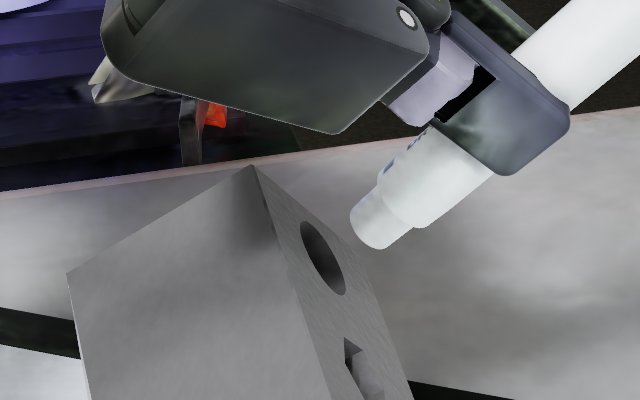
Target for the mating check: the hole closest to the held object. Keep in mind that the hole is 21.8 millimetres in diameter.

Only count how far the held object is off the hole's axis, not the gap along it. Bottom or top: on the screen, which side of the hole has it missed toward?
top
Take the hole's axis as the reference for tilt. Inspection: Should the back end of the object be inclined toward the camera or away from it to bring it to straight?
The back end should be inclined 20.2° away from the camera.
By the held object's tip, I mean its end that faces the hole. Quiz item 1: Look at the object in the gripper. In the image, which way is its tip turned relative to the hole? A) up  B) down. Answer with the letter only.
B
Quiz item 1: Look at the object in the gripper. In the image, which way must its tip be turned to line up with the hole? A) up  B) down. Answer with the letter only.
A
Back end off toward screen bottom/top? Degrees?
Toward screen top, 9.4°
